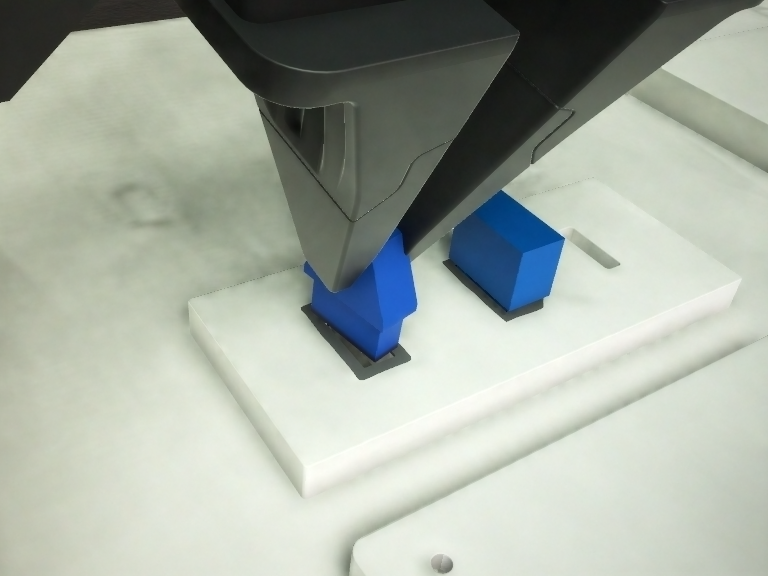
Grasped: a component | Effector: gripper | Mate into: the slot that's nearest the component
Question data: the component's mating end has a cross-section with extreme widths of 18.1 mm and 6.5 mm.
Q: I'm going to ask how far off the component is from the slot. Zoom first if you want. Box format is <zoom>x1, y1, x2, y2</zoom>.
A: <zoom>280, 250, 430, 400</zoom>
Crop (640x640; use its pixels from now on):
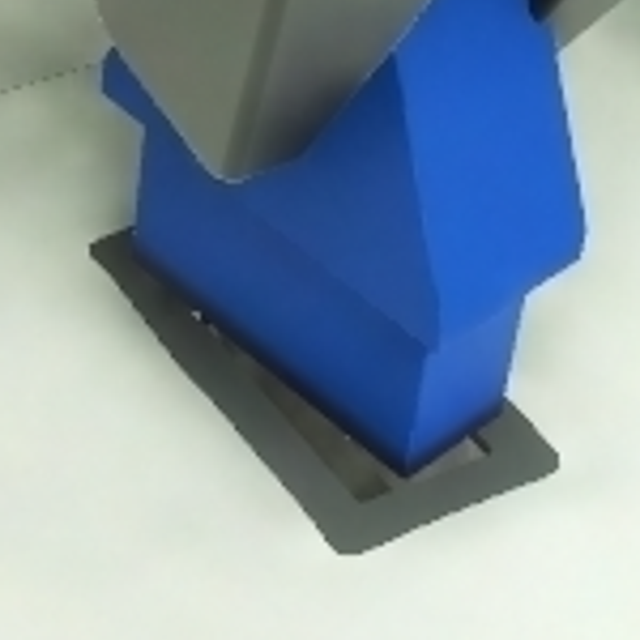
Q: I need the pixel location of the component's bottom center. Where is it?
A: (313, 335)
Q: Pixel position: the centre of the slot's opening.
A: (316, 351)
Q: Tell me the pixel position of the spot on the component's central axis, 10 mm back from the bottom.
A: (337, 178)
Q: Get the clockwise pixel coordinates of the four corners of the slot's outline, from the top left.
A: (144, 256), (278, 211), (497, 452), (357, 506)
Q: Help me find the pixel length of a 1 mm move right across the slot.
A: 21.5
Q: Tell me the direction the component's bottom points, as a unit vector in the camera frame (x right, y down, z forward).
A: [-0.13, 0.73, 0.67]
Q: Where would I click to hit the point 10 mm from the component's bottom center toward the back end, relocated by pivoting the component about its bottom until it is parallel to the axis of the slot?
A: (329, 167)
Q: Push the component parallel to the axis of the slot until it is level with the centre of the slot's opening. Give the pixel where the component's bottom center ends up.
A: (312, 354)
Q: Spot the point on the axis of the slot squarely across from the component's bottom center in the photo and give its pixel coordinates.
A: (318, 333)
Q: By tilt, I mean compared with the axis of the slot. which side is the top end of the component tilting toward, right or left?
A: right
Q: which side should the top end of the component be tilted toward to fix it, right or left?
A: left
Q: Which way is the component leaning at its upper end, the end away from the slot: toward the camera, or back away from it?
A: Toward the camera
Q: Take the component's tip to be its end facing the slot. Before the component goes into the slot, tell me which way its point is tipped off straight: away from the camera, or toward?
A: Away
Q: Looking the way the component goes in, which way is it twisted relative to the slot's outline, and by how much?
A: Counterclockwise, 13.5°
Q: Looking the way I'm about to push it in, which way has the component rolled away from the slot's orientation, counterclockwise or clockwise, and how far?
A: Counterclockwise, 13.5°.
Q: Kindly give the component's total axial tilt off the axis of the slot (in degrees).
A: 4.5°
